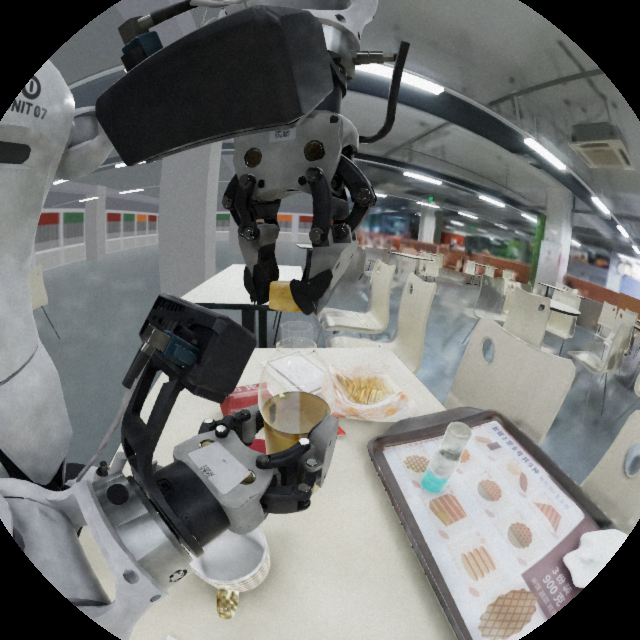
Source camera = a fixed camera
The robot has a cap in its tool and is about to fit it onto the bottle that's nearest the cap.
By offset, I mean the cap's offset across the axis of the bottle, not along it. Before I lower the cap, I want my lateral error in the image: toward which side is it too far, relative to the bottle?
The left.
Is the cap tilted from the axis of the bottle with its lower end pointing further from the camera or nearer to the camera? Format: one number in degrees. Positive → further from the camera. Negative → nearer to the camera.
-5
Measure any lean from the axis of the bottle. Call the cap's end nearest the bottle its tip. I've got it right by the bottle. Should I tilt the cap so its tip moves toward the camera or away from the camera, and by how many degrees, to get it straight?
Tip away from the camera, 5°
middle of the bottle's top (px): (296, 325)
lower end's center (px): (290, 307)
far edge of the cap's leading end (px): (290, 303)
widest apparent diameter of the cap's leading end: 42 px
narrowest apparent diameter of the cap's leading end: 8 px
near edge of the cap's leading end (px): (289, 312)
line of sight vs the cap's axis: 79 degrees
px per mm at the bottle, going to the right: 1.4
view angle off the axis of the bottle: 69 degrees
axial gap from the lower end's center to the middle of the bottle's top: 14.4 mm
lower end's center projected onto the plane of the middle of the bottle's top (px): (289, 327)
